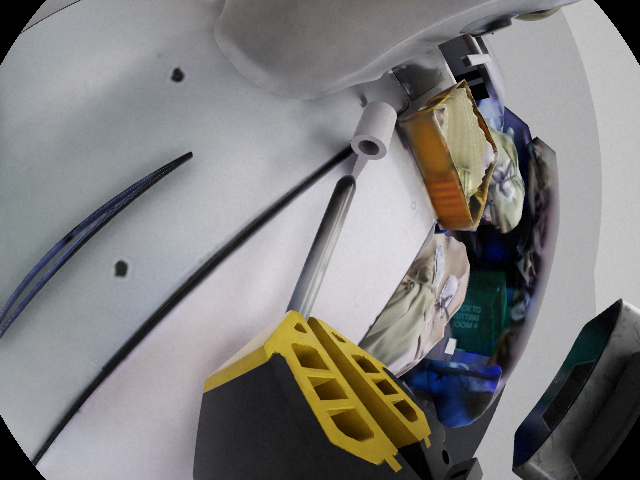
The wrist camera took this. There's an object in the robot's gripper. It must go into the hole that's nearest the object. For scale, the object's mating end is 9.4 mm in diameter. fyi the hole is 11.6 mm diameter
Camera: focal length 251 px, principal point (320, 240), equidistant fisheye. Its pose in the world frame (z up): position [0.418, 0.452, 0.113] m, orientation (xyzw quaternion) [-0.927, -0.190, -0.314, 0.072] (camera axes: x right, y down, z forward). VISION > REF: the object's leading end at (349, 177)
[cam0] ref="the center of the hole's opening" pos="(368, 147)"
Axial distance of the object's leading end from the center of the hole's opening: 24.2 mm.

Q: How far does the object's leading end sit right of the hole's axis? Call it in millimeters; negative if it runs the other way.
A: -3.8
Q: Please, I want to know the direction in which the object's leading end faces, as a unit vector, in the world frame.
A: [0.04, 1.00, 0.02]
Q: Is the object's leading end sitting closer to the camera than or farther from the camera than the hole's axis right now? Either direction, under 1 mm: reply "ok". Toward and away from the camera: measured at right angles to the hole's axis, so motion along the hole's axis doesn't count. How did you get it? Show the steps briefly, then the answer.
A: Leading end at (349, 177), hole at (368, 147)
Gap along the axis ≈ 24.2 mm
Pushed straight in, it lands at (363, 140)
Its miss has a component of 4.8 px closer to the camera
Scale that way ≈ 1.22 px/mm
Offset = 4.8 / 1.22 = 3.9 mm
Answer: Closer
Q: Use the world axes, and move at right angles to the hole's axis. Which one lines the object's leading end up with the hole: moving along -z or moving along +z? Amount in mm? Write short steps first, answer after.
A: Move right ≈ 3.8 mm, along [0.80, -0.04, 0.60]
Move farther from the camera ≈ 3.9 mm, along [0.60, -0.03, -0.80]
z: 3.8 × 0.6 + 3.9 × -0.8 = -0.8 mm
Answer: 0.8 mm -z
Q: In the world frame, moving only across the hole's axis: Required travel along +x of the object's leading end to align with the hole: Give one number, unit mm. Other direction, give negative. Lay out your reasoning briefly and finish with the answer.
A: Move right ≈ 3.8 mm, along [0.80, -0.04, 0.60]
Move farther from the camera ≈ 3.9 mm, along [0.60, -0.03, -0.80]
x: 3.8 × 0.8 + 3.9 × 0.6 = 5.4 mm
Answer: 5.4
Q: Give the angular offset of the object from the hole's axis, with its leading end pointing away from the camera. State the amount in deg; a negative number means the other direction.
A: -1
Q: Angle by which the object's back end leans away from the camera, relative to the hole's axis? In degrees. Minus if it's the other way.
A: 1
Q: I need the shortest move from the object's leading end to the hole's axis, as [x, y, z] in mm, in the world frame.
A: [5.4, -0.3, -0.8]
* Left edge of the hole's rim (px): (358, 144)
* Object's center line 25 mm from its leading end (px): (331, 225)
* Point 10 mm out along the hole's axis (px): (363, 162)
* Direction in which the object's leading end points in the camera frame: [0.35, -0.90, 0.26]
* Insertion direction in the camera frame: [0.34, -0.90, 0.28]
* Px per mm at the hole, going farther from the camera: 1.2
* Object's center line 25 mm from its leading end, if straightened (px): (332, 224)
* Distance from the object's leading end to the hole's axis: 5.5 mm
